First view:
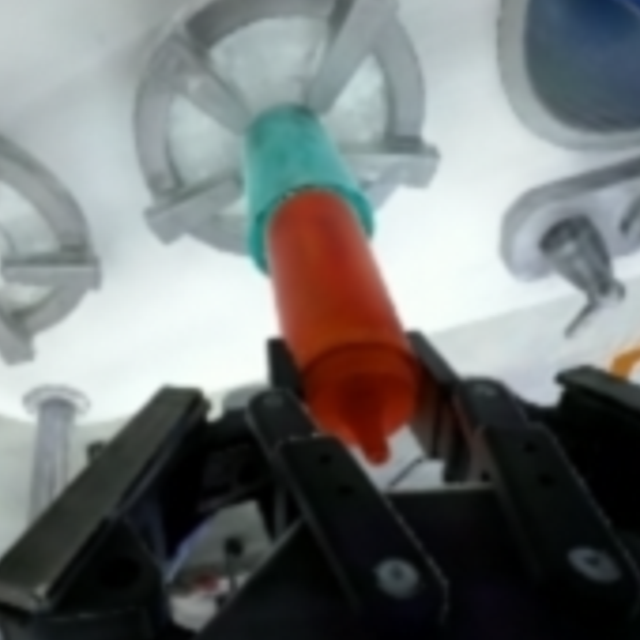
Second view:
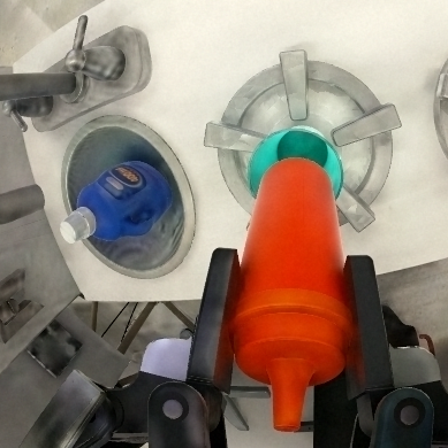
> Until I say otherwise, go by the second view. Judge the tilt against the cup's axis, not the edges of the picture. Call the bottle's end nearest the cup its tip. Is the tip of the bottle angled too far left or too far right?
Too far left
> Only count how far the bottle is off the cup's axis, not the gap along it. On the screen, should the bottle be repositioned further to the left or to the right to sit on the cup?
It should be repositioned further to the left.
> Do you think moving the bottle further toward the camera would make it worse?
No
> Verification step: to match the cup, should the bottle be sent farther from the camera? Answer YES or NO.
NO
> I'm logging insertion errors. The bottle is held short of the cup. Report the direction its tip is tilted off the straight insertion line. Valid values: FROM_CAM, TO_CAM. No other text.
TO_CAM
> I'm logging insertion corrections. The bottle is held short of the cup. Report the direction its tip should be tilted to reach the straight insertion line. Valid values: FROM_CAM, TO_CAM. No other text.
FROM_CAM
